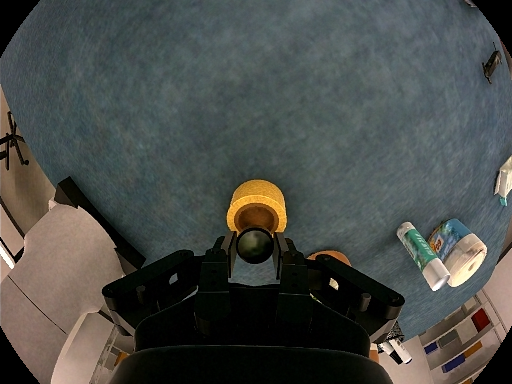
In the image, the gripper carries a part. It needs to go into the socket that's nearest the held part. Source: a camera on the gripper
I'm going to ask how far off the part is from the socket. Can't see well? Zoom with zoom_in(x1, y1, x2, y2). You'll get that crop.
zoom_in(200, 180, 300, 280)
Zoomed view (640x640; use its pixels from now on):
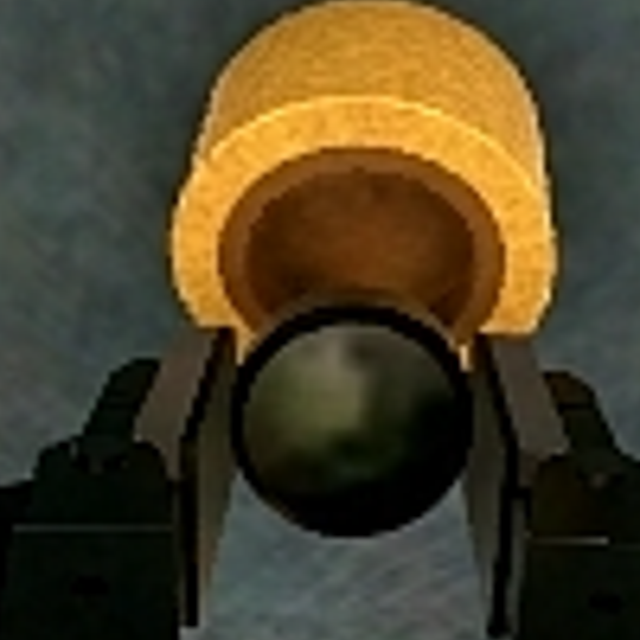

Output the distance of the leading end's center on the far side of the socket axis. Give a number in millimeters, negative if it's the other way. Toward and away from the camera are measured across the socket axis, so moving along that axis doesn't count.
9.1

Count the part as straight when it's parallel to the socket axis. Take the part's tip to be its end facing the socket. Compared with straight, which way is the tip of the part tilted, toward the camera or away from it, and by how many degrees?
Away from the camera, 27°

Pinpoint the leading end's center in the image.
x=351, y=394

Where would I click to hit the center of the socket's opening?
x=361, y=268

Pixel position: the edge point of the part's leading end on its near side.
x=362, y=281

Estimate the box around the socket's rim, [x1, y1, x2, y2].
[244, 169, 478, 357]

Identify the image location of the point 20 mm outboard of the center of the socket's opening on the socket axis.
x=352, y=363

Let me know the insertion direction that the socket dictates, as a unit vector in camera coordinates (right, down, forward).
[0.06, -0.46, 0.88]

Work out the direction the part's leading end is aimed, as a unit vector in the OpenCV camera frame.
[0.02, -0.01, 1.00]

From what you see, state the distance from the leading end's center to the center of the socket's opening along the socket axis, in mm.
15.6

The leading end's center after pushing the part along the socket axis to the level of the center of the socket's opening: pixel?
x=358, y=320

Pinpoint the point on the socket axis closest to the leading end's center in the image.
x=354, y=341

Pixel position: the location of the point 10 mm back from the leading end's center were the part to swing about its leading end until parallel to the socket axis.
x=346, y=447
